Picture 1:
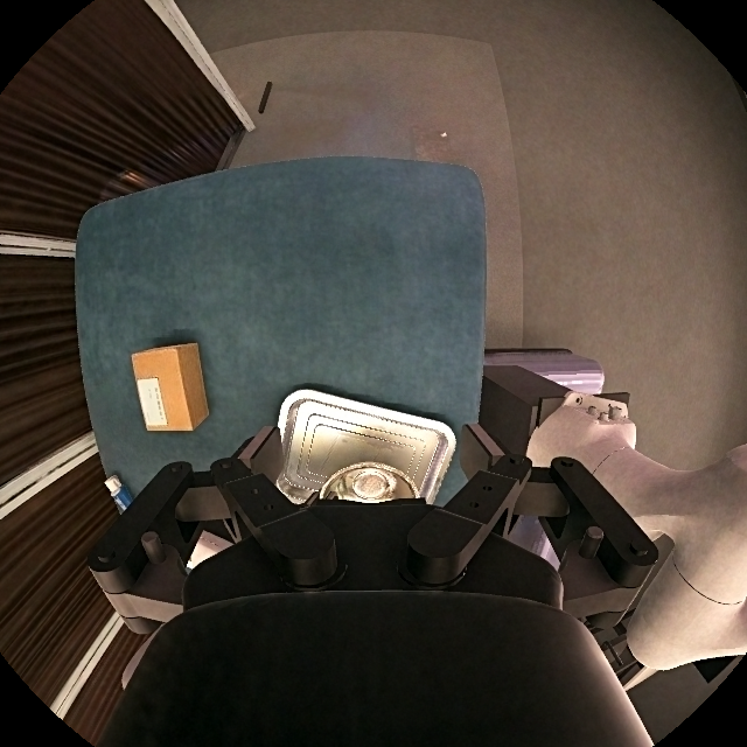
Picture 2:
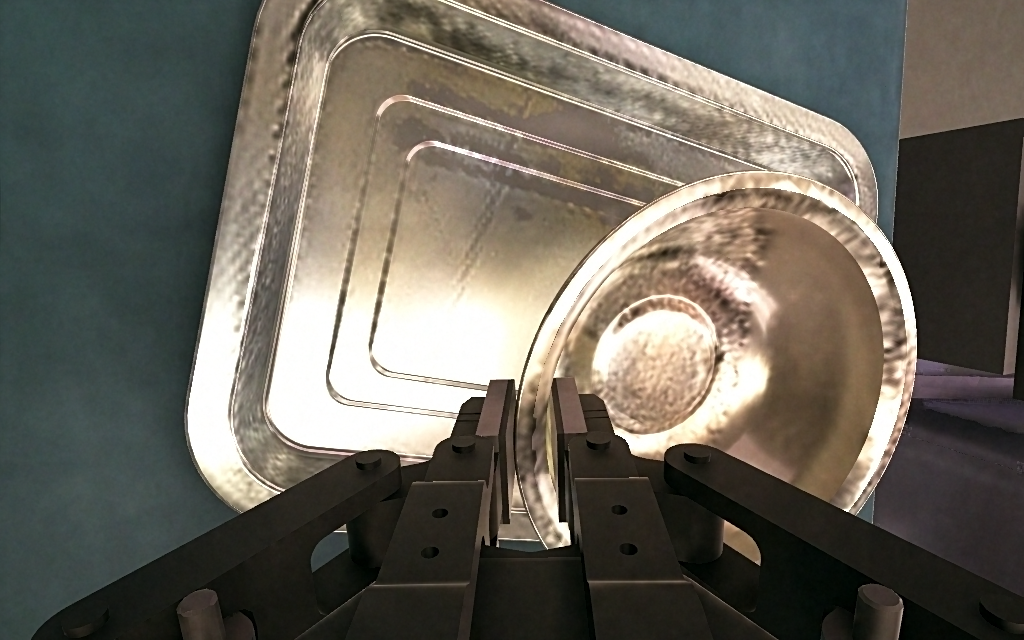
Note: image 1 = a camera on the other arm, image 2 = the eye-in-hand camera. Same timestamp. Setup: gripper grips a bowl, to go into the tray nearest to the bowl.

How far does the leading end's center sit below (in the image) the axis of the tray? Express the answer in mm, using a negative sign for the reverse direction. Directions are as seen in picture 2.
16.7

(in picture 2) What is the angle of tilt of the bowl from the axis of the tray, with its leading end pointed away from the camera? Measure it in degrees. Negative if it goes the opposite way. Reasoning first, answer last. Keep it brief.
Leading end at (656, 365)
30 mm back along its center line: (708, 394)
If it were straight, that would be at (713, 385)
The difference has a component of 1.0 px towards the camera
At about 2.67 px/mm, that's 1.0 / 2.67 = 0.4 mm
Its tail end leans asin(0.4 / 30) = 1° that way, so its leading end points away from the camera
Answer: 1

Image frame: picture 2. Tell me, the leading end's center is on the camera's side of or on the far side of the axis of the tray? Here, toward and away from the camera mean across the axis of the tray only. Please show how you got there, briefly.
Picture 2: leading end at (656, 365), tray at (599, 300)
Picture 1: leading end at (370, 485), tray at (359, 466)
Let g be the gap along the axis, d the offset away from picture 2's camera, and s the offset downward in picture 2
s ≈ 16.7 mm
In picture 2 it looks 24.1 mm out along the axis: 0.48 g + 0.87 d - 0.07 s = 24.1
In picture 1 it looks 15.0 mm across the axis (right is positive): 0.95 d - 0.31 s = 15.0
Solving: g = 14.1 mm, d = 21.2 mm
Answer: Far side

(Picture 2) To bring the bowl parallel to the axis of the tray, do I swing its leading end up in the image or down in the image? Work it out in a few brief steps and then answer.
Leading end at (656, 365)
30 mm back along its center line: (708, 394)
If it were straight, that would be at (713, 385)
The difference has a component of 10.1 px down in the image
At about 3.31 px/mm, that's 10.1 / 3.31 = 3.1 mm
Its tail end leans asin(3.1 / 30) = 6° that way, so its leading end points up in the image
Answer: Down

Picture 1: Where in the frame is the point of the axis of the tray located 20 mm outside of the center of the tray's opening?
(359, 473)

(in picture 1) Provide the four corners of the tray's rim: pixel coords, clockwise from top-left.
(292, 393), (453, 433), (417, 522), (274, 491)

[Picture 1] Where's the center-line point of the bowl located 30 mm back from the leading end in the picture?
(369, 498)

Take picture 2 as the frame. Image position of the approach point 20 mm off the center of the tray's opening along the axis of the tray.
(628, 306)

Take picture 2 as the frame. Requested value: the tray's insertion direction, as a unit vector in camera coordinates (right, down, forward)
[-0.33, -0.13, 0.93]

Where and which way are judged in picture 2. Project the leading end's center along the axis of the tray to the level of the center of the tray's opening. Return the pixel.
(634, 357)

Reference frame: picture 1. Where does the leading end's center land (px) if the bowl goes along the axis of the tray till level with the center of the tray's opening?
(370, 480)

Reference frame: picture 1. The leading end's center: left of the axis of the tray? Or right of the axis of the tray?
Right

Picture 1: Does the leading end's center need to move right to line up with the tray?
No

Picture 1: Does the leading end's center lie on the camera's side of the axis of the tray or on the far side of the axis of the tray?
Far side

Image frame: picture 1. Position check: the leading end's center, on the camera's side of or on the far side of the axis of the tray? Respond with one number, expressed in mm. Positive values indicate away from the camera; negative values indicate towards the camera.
22.8
